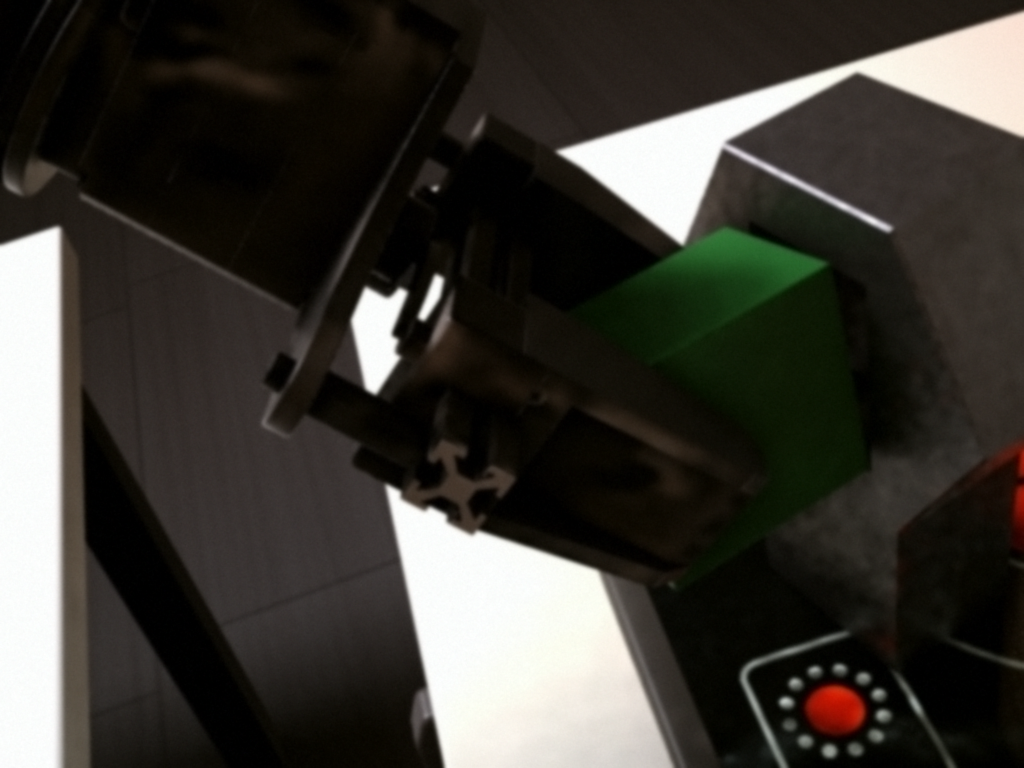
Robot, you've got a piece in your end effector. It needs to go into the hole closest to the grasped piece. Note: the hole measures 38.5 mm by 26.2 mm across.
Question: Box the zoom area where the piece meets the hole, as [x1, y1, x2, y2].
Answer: [514, 50, 1024, 560]
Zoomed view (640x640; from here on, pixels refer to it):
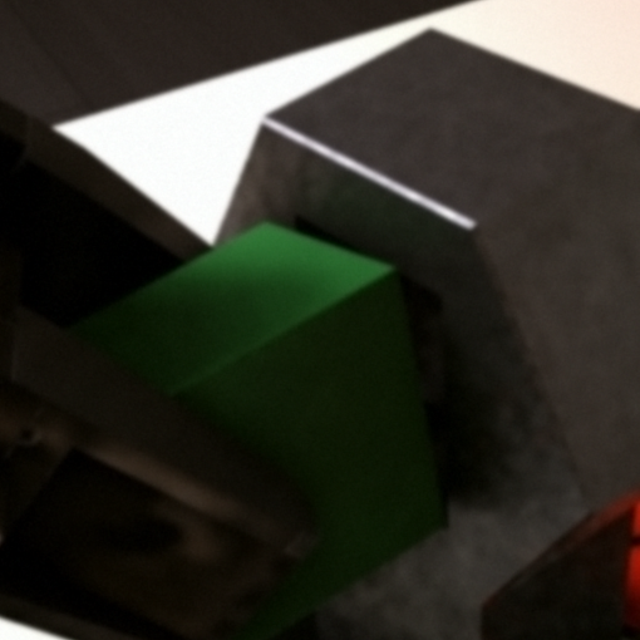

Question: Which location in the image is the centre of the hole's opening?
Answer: (372,374)

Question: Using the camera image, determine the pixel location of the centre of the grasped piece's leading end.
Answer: (356,371)

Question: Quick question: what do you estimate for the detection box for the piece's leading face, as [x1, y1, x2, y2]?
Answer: [265, 219, 448, 526]

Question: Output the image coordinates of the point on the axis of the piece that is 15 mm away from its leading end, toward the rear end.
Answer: (264,425)

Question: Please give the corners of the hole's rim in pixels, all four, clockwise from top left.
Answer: (294,213), (441,296), (448,531), (316,436)

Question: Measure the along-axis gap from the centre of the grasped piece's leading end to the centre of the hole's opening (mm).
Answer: 2.5 mm

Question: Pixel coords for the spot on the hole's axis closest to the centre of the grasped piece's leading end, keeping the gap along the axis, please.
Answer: (357,383)

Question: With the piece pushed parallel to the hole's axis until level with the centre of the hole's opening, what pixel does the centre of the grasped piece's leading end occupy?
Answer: (371,362)

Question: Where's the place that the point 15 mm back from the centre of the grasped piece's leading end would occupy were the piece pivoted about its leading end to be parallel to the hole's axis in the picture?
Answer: (265,427)

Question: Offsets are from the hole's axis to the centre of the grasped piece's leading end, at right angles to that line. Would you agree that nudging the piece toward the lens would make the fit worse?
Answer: Yes

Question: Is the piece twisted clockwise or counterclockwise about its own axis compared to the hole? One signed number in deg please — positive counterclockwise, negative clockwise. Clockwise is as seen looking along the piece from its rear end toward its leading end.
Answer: 11

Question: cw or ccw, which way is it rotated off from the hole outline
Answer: ccw

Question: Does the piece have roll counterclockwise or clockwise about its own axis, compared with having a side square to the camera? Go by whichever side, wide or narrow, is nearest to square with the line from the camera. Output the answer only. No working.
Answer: clockwise

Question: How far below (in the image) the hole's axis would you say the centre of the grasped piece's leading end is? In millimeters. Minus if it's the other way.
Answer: -1.3
